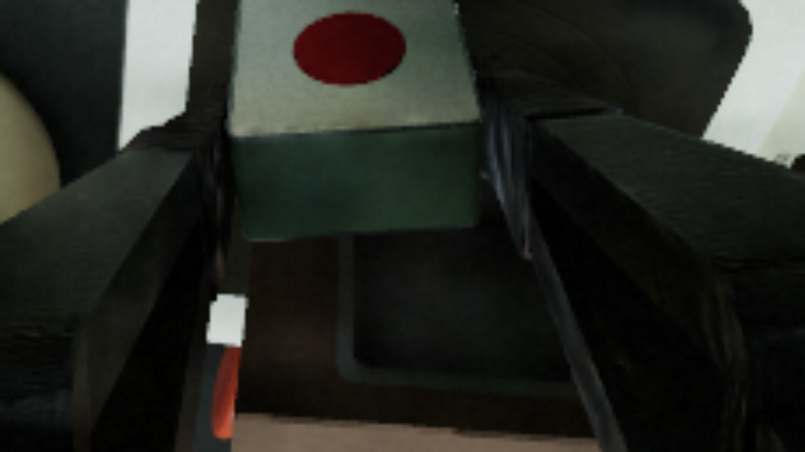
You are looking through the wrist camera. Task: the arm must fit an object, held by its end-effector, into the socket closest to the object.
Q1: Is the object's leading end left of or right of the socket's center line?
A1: Left

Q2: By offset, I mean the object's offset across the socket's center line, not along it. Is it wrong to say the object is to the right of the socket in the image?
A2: Yes

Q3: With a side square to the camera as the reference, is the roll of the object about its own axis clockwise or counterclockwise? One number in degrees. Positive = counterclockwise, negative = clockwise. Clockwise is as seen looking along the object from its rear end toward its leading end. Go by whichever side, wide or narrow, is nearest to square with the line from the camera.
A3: 1

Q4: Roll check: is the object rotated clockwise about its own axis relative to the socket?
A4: No

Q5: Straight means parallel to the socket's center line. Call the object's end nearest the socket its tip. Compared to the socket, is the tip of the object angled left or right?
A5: Right.

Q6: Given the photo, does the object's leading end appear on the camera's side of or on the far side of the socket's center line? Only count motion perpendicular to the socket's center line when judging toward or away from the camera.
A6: Far side

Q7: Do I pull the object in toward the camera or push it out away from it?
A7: Pull it in toward the camera, 7.5 mm.

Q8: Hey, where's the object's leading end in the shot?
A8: [355, 146]

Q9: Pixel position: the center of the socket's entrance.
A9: [465, 265]

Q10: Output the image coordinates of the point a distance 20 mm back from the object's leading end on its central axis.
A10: [349, 55]

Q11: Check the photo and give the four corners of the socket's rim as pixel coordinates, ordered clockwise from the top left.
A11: [352, 168], [554, 184], [605, 385], [353, 366]

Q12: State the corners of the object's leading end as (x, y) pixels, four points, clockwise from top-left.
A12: [252, 79], [447, 66], [484, 228], [241, 245]

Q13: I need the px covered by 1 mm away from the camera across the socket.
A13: 4.9

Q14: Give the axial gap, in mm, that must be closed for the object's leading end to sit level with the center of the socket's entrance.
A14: 13.4 mm

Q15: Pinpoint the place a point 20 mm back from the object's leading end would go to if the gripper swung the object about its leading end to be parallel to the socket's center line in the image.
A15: [368, 56]

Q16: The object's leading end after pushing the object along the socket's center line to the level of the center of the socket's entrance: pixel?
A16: [347, 200]
